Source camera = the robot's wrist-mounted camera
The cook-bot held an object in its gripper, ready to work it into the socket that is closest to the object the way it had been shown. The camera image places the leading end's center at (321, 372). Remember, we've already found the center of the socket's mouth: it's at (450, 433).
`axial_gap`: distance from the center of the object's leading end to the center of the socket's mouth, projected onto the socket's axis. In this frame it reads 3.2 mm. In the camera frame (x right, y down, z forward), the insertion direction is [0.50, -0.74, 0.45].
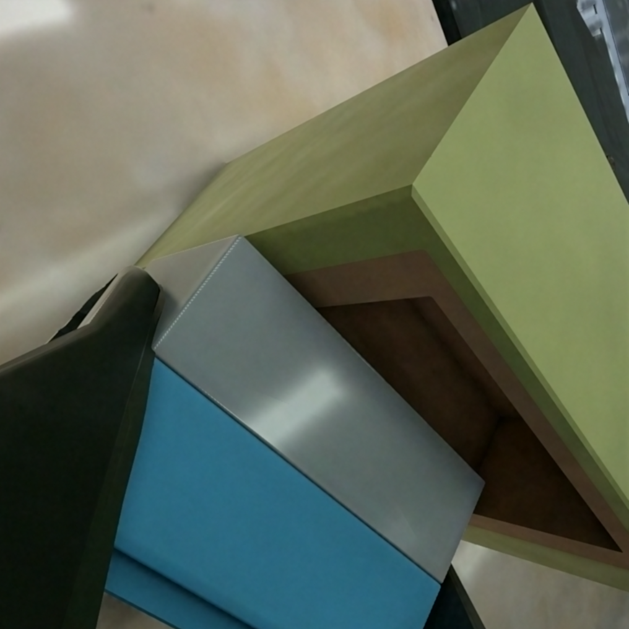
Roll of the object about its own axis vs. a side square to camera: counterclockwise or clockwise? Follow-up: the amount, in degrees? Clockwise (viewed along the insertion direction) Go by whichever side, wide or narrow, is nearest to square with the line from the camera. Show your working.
Across its leading end, its midline runs from (189, 247) to (420, 465)
Square to the camera, that would run from (170, 278) to (478, 469)
So it's rolled about 33° clockwise
Final answer: 33° clockwise
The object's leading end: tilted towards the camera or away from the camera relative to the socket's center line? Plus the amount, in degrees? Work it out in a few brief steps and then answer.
If it were straight, the object would be seen about 68° from end-on
It's seen about 71° from end-on
Its tail end leans 71 - 68 = 3° away from the camera, so its leading end points towards the camera
Final answer: 3° towards
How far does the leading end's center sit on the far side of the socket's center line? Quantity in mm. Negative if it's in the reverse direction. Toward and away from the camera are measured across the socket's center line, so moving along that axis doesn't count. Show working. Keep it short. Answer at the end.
Leading end at (321, 372), socket at (450, 433)
Gap along the axis ≈ 3.2 mm
Pushed straight in, it lands at (330, 358)
Its miss has a component of 7.4 px towards the camera
Scale that way ≈ 2.28 px/mm
Offset = 7.4 / 2.28 = 3.2 mm
Final answer: -3.2
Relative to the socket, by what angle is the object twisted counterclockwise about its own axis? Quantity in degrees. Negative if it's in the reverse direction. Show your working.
Across its leading end, its midline runs from (189, 247) to (420, 465)
Matched to the socket, that would run from (191, 247) to (418, 465)
So it's rolled about 1° counterclockwise
Final answer: 1
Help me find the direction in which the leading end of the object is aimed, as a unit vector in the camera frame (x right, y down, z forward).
[0.50, -0.77, 0.39]
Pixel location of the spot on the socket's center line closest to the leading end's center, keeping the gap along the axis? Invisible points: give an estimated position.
(443, 448)
